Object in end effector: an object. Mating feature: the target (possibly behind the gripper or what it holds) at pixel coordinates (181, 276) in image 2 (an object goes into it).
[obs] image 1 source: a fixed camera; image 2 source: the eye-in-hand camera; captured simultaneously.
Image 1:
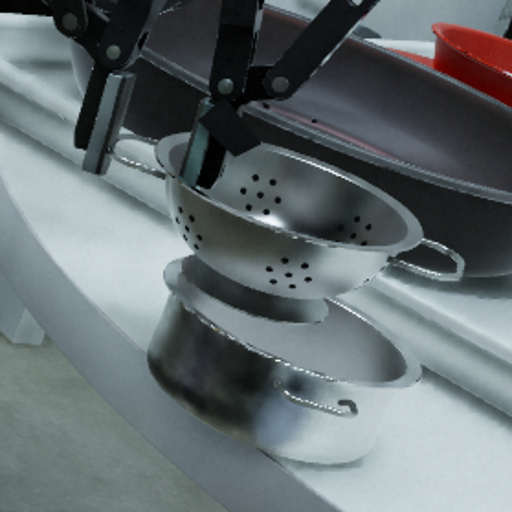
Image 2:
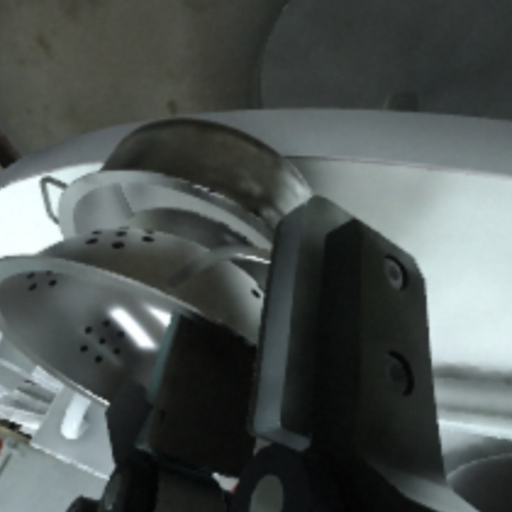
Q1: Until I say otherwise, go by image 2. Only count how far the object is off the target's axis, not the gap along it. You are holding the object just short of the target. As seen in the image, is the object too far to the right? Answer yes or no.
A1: Yes

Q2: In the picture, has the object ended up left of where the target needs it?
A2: No

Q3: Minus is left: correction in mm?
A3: -4 mm

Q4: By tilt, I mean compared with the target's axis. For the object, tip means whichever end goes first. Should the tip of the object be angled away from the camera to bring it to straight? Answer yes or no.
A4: no

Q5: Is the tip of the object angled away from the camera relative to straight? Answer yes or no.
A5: yes

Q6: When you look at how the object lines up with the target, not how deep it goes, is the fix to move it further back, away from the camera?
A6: Yes

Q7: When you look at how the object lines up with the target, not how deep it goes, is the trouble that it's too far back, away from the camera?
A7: No
